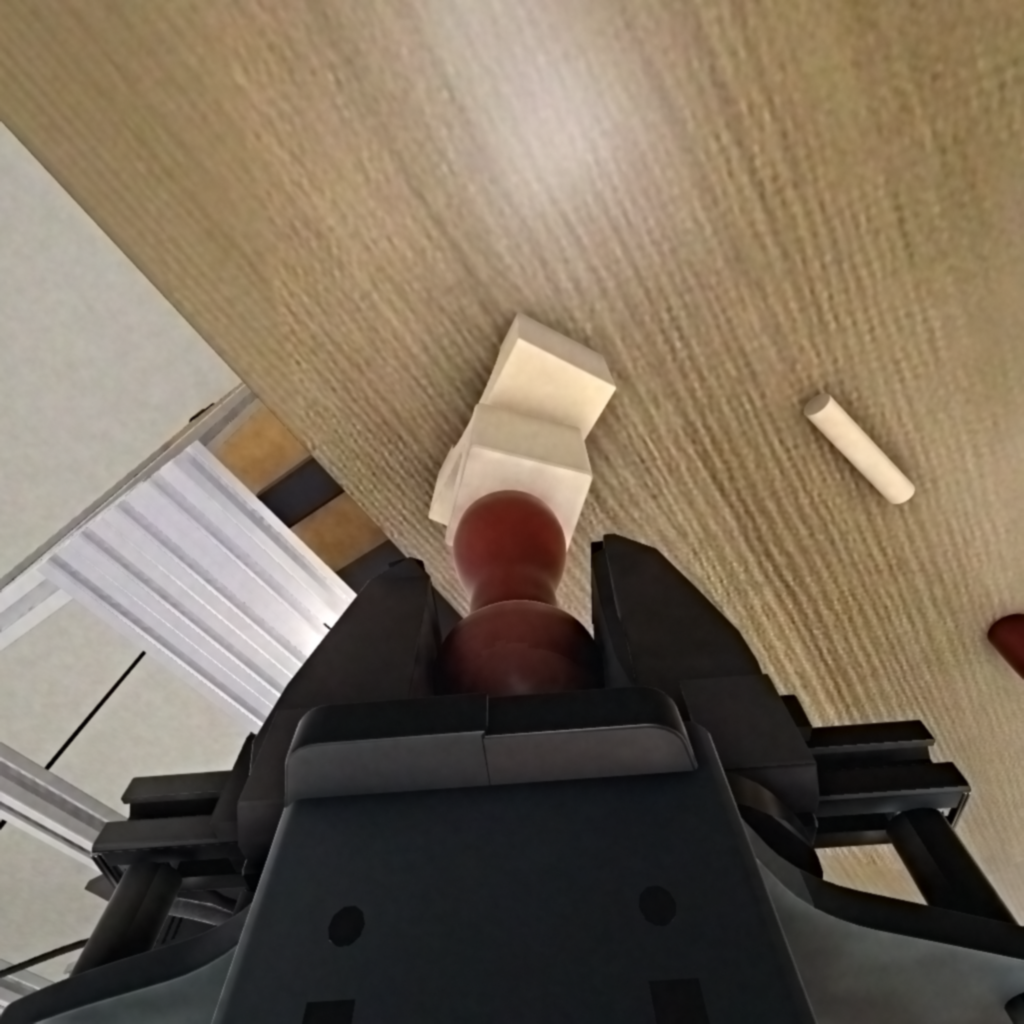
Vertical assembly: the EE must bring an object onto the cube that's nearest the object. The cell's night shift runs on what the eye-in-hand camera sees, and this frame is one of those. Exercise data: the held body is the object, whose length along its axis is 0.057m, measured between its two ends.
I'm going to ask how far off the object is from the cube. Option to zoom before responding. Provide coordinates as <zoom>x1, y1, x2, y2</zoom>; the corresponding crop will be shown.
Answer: <zoom>320, 370, 700, 750</zoom>
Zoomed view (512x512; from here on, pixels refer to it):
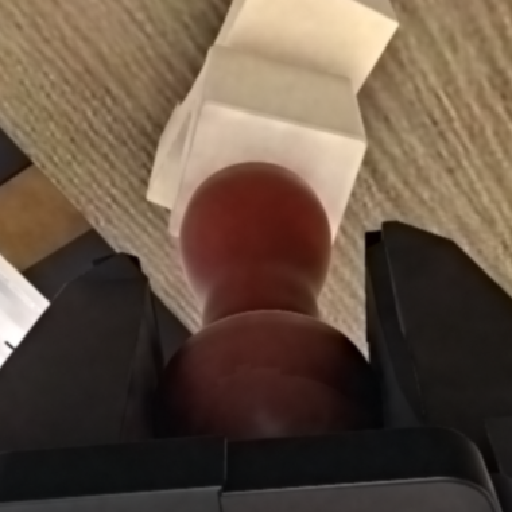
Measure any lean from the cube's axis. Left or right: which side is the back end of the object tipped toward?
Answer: Right
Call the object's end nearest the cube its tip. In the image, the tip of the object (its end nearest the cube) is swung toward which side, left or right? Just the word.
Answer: left
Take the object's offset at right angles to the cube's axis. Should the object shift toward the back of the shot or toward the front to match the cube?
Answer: Toward the front
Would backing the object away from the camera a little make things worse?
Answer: Yes
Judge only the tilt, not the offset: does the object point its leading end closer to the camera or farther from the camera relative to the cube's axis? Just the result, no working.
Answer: Farther
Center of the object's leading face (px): (253, 222)
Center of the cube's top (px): (266, 192)
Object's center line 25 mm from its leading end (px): (260, 309)
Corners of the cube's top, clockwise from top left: (201, 100), (374, 143), (323, 273), (165, 238)
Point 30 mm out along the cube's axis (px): (266, 296)
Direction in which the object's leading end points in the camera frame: [-0.04, -0.46, 0.88]
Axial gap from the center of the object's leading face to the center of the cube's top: 8.4 mm
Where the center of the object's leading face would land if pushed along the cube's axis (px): (254, 197)
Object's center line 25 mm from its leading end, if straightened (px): (251, 316)
